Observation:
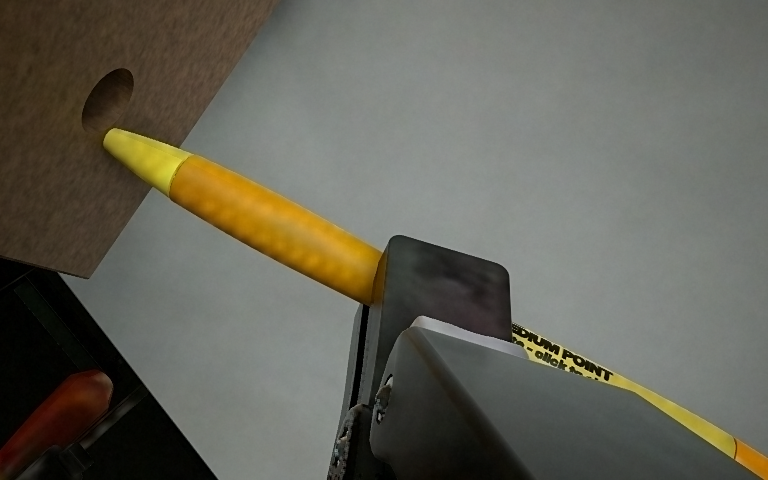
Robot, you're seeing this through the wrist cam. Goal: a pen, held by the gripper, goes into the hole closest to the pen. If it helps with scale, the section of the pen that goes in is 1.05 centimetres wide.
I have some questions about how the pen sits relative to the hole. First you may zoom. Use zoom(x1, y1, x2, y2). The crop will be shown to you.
zoom(30, 50, 280, 300)
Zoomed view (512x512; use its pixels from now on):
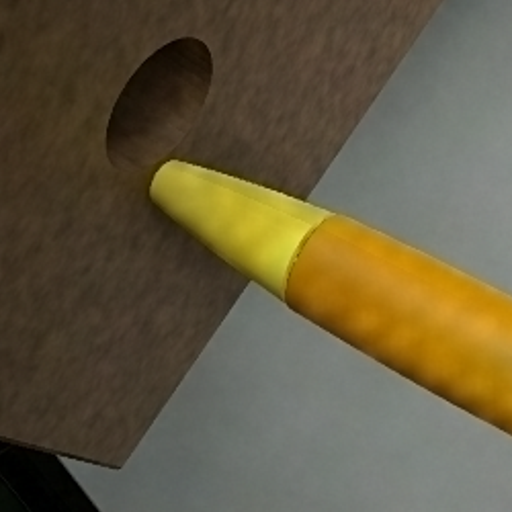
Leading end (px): (163,180)
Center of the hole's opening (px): (160,105)
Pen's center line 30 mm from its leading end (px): (457,337)
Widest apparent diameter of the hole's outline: 153 px
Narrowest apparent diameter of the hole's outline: 78 px
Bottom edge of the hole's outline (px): (117,170)
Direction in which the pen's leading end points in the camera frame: [-0.88, -0.47, 0.09]
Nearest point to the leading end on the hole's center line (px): (164,108)
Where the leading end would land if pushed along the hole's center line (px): (159,177)
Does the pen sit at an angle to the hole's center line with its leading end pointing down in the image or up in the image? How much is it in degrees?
Down, 4°
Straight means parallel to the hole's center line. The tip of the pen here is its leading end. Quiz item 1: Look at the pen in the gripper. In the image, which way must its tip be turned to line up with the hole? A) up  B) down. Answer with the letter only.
A
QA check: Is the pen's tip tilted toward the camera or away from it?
The tip is tilted 2° toward the camera.
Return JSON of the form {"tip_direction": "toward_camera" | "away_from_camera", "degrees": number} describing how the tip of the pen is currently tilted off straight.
{"tip_direction": "toward_camera", "degrees": 2}
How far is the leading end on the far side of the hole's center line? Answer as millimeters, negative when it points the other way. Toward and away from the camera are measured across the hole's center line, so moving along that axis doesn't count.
6.7
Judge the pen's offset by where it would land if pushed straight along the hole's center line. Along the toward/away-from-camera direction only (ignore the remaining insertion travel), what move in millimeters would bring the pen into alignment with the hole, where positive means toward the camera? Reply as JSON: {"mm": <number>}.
{"mm": 6.7}
